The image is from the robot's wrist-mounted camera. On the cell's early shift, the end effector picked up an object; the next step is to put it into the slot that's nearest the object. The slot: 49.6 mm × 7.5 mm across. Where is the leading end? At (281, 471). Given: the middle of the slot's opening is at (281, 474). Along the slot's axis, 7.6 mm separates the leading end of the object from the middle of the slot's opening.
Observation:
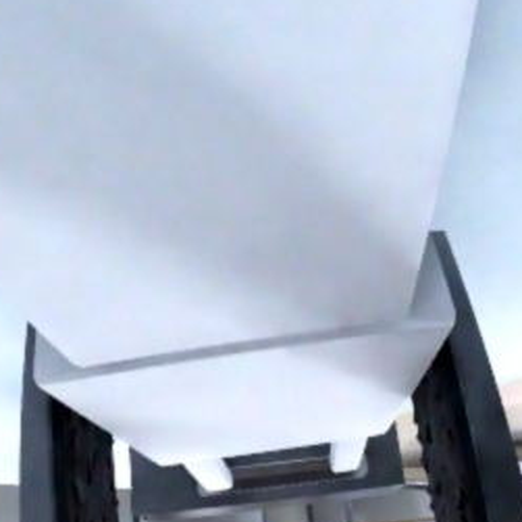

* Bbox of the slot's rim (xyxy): [205, 453, 359, 494]
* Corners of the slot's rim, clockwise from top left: (205, 472), (356, 453), (359, 476), (207, 494)
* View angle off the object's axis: 13.1°
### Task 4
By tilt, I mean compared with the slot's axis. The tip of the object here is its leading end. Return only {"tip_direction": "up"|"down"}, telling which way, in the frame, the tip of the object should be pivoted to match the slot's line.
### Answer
{"tip_direction": "up"}
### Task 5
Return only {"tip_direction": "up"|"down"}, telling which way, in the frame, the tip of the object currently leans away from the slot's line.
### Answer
{"tip_direction": "down"}
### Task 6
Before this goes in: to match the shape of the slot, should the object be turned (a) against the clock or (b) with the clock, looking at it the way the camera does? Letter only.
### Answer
b
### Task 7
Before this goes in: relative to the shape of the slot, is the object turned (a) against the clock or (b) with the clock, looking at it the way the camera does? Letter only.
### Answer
a
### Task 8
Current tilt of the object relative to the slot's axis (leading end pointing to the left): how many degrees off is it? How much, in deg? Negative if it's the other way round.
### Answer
-0.5
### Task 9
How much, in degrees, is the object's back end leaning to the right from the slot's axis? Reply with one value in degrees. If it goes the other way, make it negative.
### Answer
-0.5
